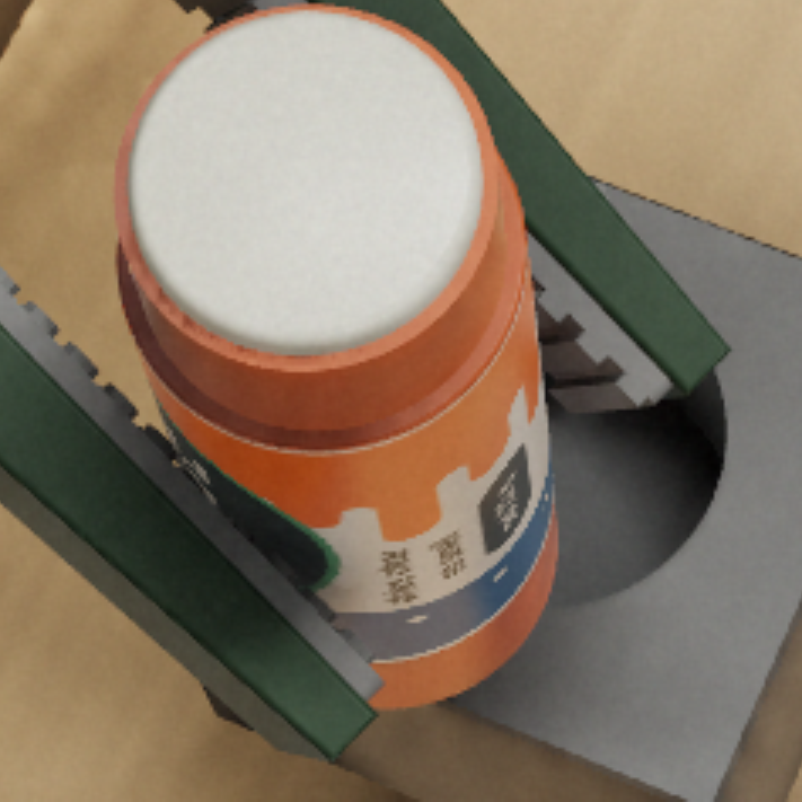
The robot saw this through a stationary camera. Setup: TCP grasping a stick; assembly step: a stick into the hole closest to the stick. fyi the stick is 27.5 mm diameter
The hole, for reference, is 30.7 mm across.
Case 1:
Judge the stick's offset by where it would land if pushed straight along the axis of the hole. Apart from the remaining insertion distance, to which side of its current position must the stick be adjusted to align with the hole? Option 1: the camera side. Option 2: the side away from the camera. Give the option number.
2

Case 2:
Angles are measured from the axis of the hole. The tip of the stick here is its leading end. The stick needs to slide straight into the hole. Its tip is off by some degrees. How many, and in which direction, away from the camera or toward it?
3.7 degrees, away from the camera.

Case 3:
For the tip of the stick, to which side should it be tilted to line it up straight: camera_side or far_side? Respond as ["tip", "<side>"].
["tip", "camera_side"]

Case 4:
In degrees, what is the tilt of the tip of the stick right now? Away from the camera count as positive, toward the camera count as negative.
+3.7°

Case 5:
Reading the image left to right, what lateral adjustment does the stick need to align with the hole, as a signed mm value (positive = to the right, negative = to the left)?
+14.6 mm

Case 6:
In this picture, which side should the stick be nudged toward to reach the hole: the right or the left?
It should be nudged toward the right.
